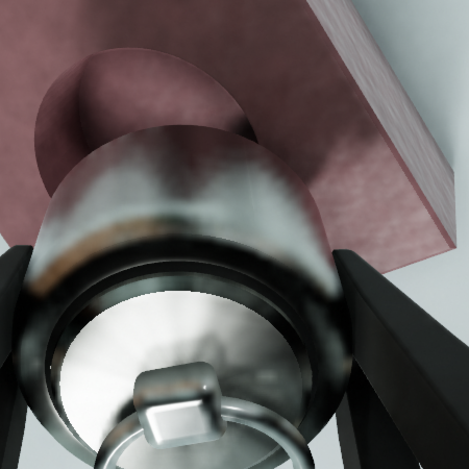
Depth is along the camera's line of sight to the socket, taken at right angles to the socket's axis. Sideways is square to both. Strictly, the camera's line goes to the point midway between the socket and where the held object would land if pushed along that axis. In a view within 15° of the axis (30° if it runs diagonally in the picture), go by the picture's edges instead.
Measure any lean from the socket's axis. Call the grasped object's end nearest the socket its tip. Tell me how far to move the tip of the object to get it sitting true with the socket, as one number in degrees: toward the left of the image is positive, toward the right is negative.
-15°
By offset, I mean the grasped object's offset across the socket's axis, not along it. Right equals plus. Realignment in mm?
-14 mm
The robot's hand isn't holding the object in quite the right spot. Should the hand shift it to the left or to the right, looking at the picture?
It should shift it to the left.
